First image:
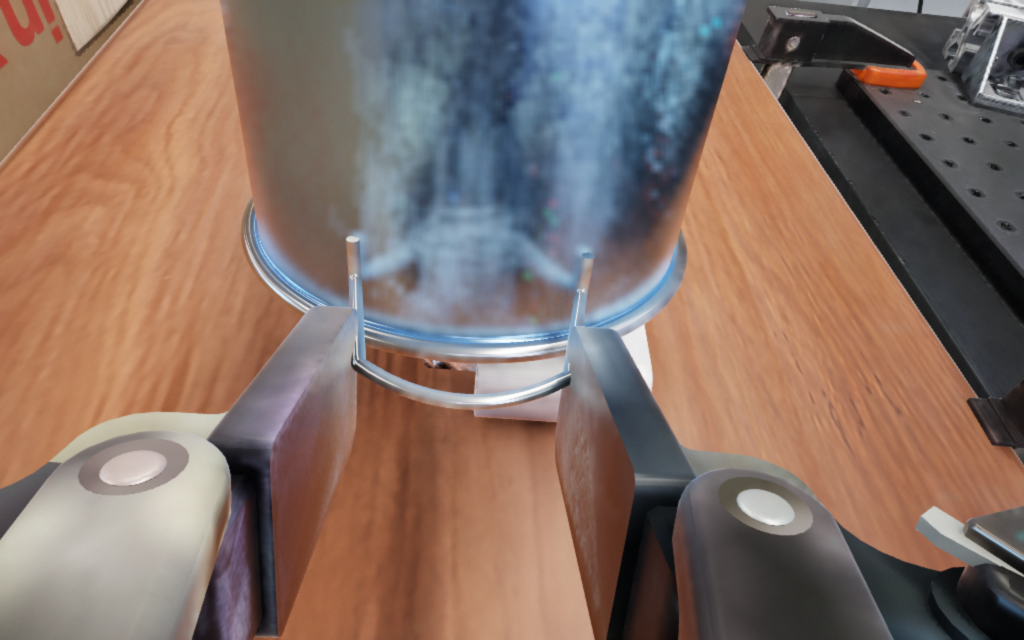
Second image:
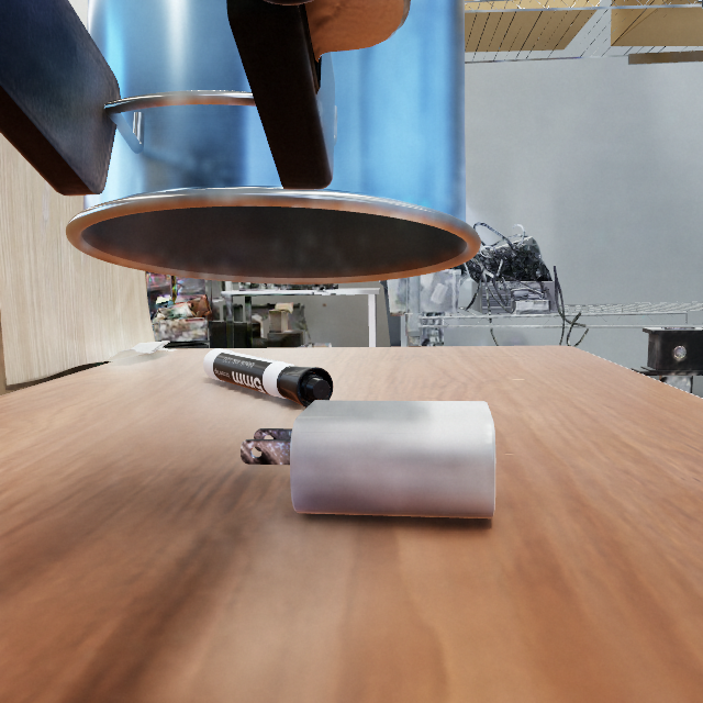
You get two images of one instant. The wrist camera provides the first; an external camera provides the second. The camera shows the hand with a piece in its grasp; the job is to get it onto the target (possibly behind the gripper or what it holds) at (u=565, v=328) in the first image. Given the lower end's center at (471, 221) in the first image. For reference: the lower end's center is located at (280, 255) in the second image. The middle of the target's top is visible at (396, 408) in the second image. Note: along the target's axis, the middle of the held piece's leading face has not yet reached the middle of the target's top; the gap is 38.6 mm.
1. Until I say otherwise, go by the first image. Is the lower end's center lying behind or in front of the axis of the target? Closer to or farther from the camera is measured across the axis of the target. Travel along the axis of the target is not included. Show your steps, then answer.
The first image: lower end at (471, 221), target at (565, 328)
The second image: lower end at (280, 255), target at (396, 408)
Let g be the gap along the axis, d the offset away from the first image's camera, and s the offset to the right in the first image
s ≈ -27.2 mm
In the first image it looks 18.8 mm out along the axis: 0.69 g + 0.72 d + 0.08 s = 18.8
In the second image it looks 37.4 mm out along the axis: 0.98 g + 0.18 d - 0.03 s = 37.4
Solving: g = 38.8 mm, d = -8.1 mm
So: In front
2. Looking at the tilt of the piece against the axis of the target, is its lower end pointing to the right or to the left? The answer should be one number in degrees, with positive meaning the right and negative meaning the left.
1
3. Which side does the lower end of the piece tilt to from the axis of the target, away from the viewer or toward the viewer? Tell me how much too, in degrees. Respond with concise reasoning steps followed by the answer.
If it were straight, the piece would be seen about 52° from end-on
It's seen about 61° from end-on
Its top leans 61 - 52 = 9° away from the viewer, so its lower end points toward the viewer
So: Toward, 9 deg
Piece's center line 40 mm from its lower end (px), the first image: (484, 35)
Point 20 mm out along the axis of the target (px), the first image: (577, 276)
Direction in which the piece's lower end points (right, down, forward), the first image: [-0.10, 0.79, 0.61]
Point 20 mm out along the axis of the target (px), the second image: (395, 329)
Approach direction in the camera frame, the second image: [0.01, 0.99, 0.10]
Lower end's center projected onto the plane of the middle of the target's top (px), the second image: (283, 411)
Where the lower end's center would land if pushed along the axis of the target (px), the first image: (464, 334)
